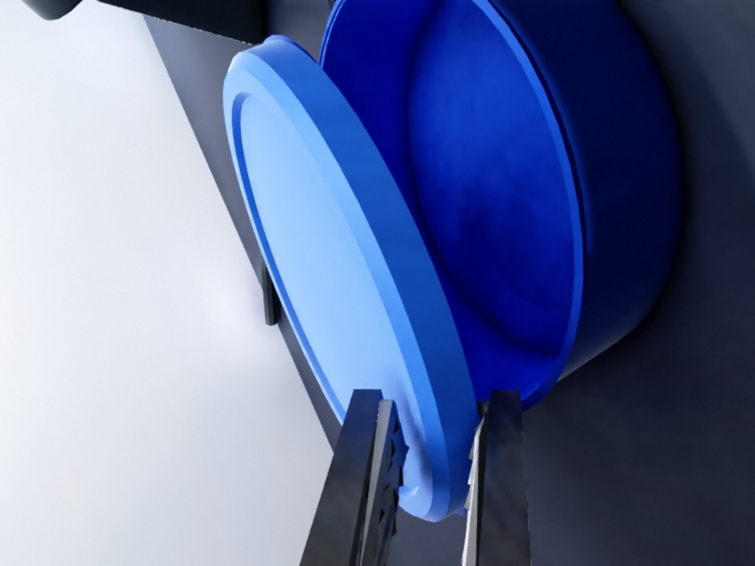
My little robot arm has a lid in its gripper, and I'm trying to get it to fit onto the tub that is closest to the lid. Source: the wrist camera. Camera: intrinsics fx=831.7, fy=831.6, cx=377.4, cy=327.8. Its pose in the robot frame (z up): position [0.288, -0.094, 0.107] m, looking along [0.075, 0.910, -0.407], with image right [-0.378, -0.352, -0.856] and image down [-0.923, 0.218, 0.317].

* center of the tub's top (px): (422, 197)
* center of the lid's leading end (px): (357, 284)
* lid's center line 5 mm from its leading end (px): (334, 294)
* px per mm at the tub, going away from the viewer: 2.5
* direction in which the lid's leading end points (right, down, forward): [0.89, -0.38, 0.23]
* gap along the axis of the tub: 17.1 mm
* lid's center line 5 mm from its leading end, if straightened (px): (335, 292)
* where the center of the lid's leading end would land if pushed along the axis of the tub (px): (430, 259)
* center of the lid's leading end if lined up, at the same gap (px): (346, 220)
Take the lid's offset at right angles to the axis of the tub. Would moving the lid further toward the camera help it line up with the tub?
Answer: Yes
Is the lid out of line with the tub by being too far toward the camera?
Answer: No
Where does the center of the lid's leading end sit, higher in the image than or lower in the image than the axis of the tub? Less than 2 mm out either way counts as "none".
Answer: lower
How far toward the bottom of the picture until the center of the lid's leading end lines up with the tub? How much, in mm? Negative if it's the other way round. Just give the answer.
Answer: -12.3
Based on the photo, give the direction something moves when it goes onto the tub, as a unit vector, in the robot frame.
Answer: [0.00, 0.00, -1.00]
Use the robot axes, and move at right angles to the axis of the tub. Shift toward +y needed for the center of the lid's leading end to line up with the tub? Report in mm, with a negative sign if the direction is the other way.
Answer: -6.7
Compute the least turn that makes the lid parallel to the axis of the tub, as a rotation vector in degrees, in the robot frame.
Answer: [11, 2, 0]
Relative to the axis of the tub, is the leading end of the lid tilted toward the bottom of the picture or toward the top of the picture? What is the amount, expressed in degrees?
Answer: up, 4°
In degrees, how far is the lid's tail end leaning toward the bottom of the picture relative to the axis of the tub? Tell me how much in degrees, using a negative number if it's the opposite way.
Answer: 4
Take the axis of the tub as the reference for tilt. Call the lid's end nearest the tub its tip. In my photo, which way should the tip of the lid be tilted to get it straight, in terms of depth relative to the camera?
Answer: Away from the camera
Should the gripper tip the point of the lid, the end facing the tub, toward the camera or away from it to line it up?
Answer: Away from it
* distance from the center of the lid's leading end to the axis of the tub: 13.1 mm
